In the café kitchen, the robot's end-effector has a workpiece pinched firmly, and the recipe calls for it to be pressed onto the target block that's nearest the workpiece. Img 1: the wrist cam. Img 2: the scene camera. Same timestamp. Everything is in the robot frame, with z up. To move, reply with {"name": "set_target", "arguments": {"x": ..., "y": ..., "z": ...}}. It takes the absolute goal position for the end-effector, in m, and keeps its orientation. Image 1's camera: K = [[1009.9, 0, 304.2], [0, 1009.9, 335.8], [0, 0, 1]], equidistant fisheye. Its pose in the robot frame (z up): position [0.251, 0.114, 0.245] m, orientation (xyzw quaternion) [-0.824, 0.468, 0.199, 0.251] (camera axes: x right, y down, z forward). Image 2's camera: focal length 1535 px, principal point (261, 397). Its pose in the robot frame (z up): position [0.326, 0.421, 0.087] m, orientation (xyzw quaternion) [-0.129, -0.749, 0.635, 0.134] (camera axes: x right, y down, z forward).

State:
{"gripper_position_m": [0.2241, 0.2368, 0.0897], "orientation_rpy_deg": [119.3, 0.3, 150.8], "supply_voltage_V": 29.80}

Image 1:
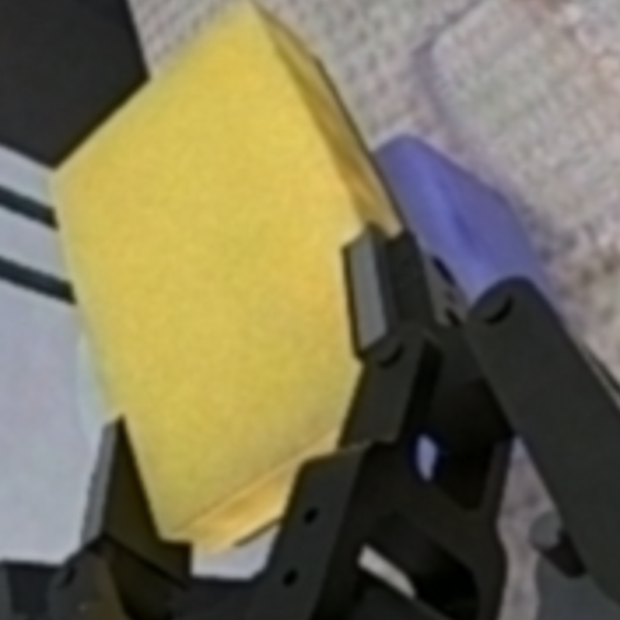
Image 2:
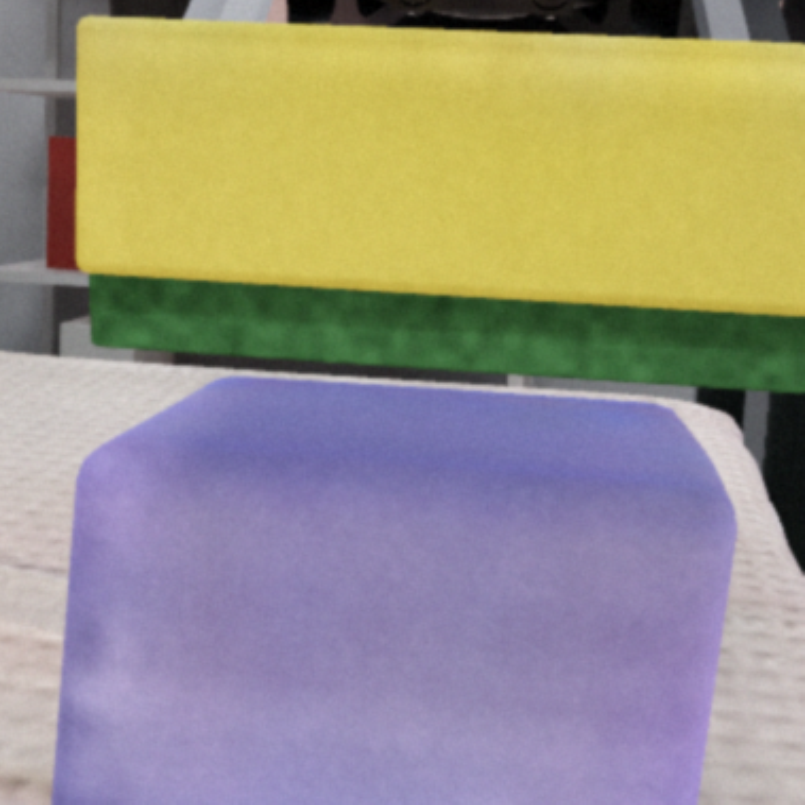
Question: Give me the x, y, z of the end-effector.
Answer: [0.2241, 0.2368, 0.0897]
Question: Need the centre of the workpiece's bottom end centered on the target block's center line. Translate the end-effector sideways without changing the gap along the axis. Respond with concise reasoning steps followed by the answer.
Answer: Now at [0.2241, 0.2368, 0.0897]
Move by [0.0003, -0.0061, 0.0000]
x: 0.2241 + 0.0003 = 0.2244
y: 0.2368 - 0.0061 = 0.2307
z: 0.0897 + 0.0000 = 0.0897
So: {"name": "set_target", "arguments": {"x": 0.2244, "y": 0.2307, "z": 0.0897}}
